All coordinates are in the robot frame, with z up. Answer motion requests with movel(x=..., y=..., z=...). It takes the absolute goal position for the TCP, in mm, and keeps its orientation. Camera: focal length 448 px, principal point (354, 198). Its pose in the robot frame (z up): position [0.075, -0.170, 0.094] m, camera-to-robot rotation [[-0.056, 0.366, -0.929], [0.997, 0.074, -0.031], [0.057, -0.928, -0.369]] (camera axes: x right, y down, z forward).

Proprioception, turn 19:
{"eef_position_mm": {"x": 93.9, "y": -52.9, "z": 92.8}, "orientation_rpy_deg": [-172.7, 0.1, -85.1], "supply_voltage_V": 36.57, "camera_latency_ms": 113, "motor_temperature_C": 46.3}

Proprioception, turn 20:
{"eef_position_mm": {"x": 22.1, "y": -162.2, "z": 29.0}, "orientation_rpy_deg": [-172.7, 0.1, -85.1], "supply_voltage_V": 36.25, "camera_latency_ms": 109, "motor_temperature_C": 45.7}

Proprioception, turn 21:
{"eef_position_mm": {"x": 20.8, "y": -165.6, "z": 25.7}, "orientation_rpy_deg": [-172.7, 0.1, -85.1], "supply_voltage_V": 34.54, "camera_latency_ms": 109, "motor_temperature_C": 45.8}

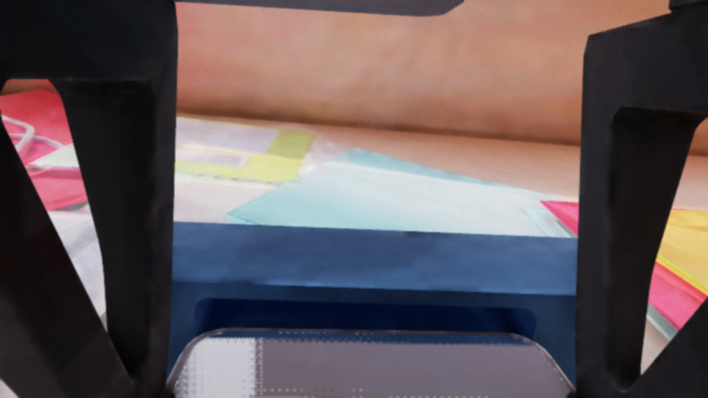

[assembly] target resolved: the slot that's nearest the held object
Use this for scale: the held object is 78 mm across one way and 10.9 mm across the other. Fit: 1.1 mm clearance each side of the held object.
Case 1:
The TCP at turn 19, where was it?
{"x": 93.9, "y": -52.9, "z": 92.8}
